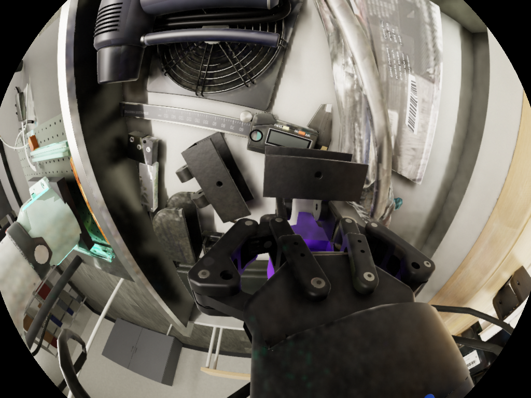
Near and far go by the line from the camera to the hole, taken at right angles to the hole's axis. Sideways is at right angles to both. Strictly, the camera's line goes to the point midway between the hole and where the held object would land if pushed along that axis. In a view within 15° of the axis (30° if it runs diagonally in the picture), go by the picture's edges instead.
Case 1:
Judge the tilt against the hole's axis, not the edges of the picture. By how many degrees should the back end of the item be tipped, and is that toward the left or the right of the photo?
4°, toward the right.
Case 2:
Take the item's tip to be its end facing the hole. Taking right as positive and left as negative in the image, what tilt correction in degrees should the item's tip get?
-4°
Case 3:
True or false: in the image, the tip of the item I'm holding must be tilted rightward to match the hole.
False
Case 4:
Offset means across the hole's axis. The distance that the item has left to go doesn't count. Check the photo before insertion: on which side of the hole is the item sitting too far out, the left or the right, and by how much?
The left, 17.6 mm
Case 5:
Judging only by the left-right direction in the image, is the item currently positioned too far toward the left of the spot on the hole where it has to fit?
Yes
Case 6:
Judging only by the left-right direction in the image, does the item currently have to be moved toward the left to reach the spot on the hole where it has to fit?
No
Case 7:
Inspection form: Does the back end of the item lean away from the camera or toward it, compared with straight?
The back end leans 3° away from the camera.
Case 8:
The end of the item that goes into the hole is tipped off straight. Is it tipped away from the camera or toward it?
toward
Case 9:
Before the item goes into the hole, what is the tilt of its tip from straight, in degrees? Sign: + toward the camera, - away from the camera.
+3°
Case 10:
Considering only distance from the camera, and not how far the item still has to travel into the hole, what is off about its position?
It is too far from the camera
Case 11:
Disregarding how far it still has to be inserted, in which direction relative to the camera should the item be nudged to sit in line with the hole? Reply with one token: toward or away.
toward
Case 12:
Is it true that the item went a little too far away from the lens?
Yes
